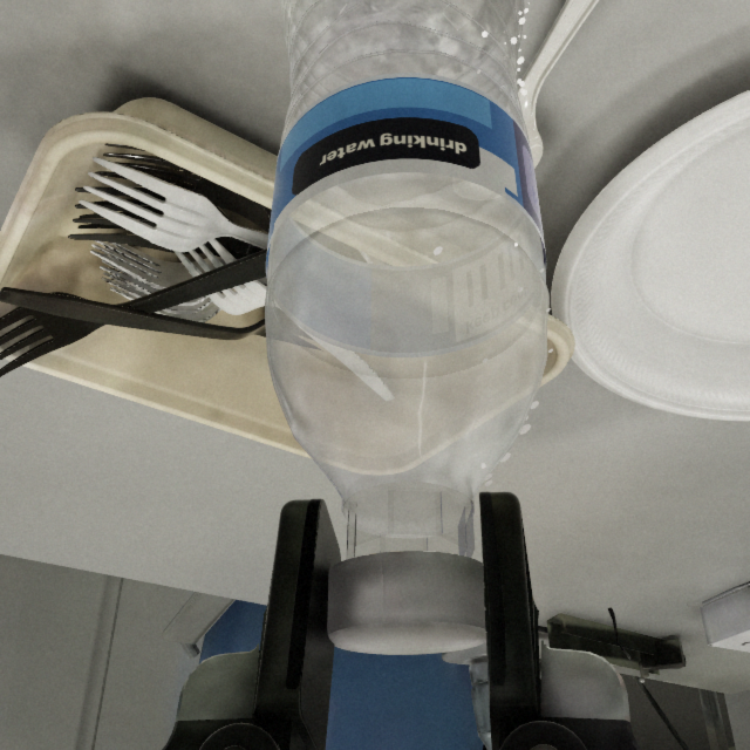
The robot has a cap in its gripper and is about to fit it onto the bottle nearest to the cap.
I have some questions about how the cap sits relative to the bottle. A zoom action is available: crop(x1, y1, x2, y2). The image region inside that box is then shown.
crop(300, 450, 520, 670)
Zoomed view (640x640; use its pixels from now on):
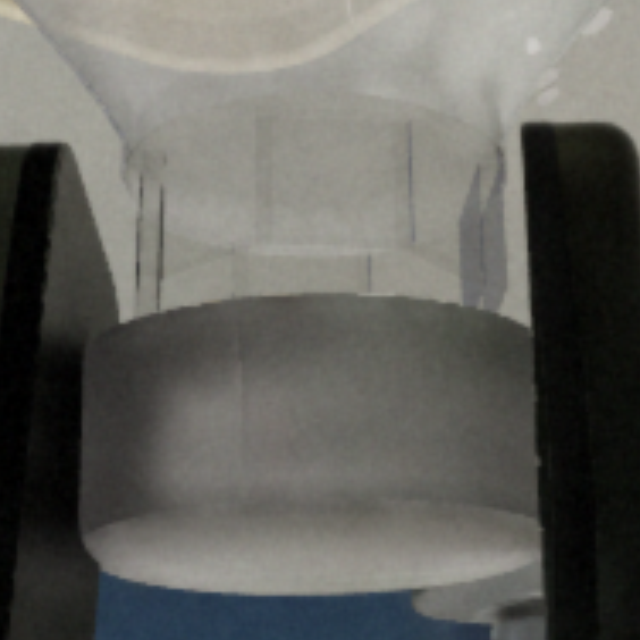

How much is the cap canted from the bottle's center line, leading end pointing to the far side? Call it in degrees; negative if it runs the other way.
-6

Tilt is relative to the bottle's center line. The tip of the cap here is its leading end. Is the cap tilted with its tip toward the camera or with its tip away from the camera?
It's tilted 6° with its tip toward the camera.

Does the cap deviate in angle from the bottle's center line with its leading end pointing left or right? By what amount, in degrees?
1 degree left
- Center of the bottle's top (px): x=314, y=309
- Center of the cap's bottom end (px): x=310, y=354
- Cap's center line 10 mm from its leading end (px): x=316, y=520
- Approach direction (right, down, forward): [0.01, -0.83, 0.56]
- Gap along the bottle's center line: 3.0 mm
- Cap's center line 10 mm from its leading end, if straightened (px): x=312, y=515
